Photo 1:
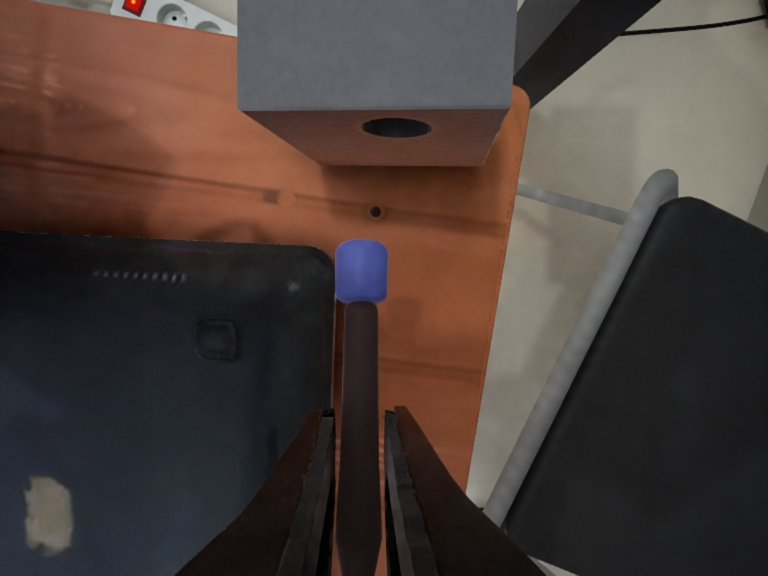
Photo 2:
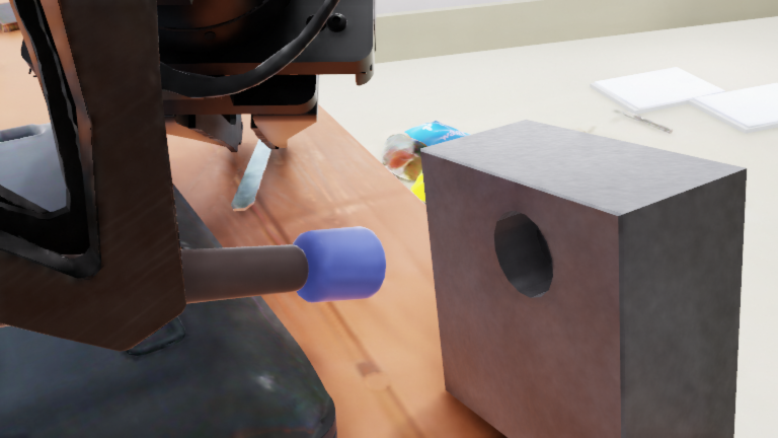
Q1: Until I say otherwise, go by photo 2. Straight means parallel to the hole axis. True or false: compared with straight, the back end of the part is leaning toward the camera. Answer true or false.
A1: true

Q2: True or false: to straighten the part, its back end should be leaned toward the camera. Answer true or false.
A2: false

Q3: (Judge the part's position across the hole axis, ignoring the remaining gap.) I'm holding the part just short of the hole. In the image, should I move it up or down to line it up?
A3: down

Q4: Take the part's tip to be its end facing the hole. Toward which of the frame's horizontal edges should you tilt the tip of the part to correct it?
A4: Toward the top edge

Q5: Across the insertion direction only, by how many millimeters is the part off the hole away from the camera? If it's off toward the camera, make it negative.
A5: +3 mm

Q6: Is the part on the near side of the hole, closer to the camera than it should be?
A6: No
